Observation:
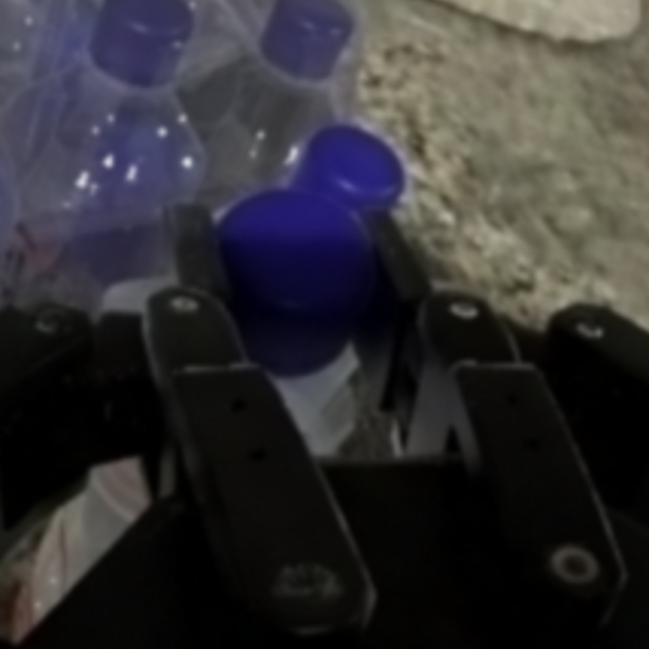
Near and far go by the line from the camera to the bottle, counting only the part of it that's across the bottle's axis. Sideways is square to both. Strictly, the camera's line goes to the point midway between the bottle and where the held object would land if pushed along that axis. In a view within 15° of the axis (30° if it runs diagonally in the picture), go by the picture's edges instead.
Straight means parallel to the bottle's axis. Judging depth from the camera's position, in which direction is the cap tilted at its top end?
Toward the camera's position
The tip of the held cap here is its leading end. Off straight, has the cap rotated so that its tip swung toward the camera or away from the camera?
Away from the camera
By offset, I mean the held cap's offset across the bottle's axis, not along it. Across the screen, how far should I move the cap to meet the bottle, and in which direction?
14 mm to the right
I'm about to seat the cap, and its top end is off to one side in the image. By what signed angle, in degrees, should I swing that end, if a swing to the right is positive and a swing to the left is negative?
9°
